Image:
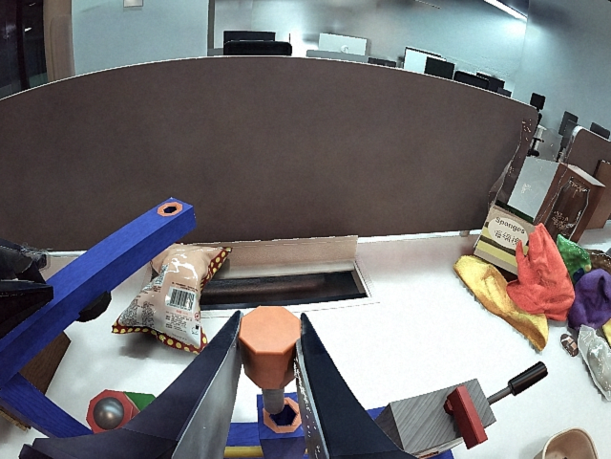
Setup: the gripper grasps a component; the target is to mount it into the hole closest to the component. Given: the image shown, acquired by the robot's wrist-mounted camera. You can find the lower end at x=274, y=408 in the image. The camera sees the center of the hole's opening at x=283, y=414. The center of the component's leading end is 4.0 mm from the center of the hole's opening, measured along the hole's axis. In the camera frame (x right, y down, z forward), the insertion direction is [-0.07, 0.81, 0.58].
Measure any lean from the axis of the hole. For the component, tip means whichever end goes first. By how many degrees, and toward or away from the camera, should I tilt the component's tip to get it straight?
2.1 degrees, away from the camera.

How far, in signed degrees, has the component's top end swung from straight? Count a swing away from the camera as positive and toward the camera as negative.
+2.1°

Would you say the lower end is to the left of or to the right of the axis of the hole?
Left

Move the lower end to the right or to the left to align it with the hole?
Right

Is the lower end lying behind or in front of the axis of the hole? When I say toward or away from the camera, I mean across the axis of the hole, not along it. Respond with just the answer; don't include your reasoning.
Behind
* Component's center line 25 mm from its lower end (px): x=272, y=388
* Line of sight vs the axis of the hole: 18.6°
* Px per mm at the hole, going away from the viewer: 1.7
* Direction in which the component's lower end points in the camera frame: [-0.06, 0.83, 0.55]
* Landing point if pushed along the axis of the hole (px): x=274, y=411
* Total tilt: 2.2°
